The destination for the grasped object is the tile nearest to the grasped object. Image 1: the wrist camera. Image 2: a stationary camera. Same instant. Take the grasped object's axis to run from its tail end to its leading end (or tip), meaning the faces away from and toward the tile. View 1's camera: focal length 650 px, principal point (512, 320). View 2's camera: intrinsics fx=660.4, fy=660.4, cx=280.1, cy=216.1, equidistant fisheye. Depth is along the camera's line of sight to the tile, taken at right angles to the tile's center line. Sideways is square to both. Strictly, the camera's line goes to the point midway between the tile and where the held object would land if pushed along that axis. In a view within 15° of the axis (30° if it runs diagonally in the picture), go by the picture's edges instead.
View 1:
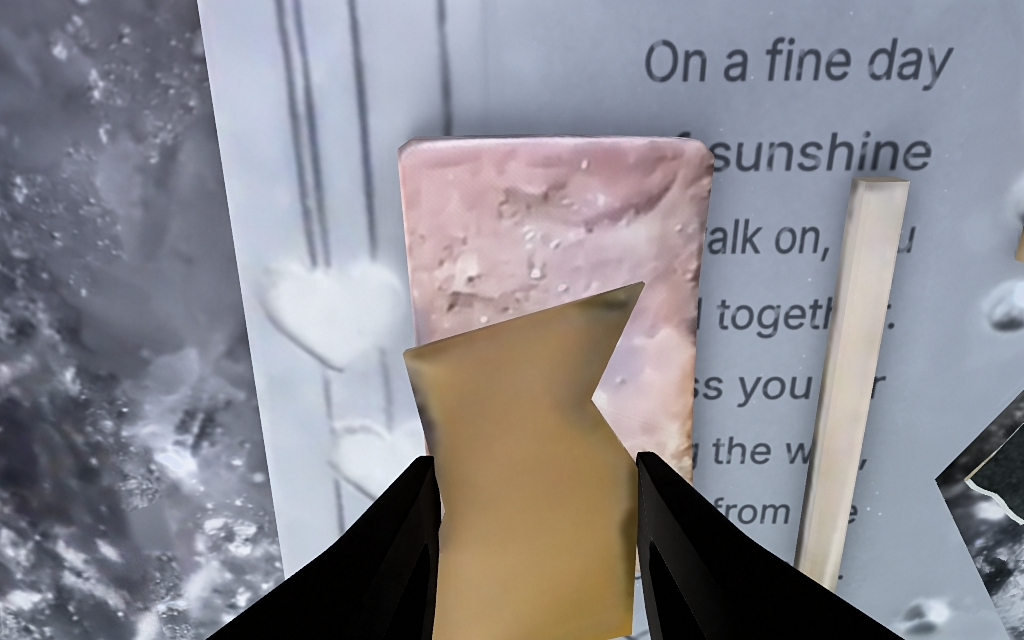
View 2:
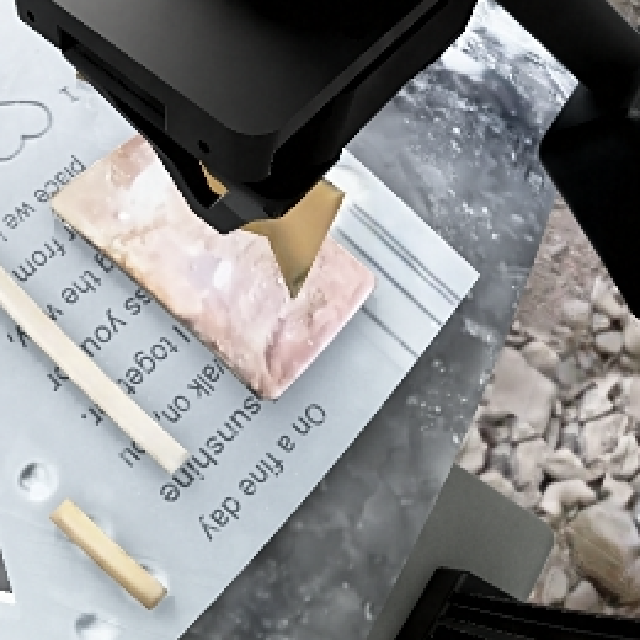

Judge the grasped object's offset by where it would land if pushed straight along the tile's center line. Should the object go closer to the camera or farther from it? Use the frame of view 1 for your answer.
Farther
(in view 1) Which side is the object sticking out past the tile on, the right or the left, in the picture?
left
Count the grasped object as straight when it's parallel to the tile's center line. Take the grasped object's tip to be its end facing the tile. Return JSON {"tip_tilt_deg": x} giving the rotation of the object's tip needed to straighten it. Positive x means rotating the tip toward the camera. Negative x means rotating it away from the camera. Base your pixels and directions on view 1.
{"tip_tilt_deg": 9}
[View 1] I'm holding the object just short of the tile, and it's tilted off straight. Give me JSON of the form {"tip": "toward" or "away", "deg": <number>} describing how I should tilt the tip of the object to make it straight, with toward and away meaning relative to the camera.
{"tip": "toward", "deg": 9}
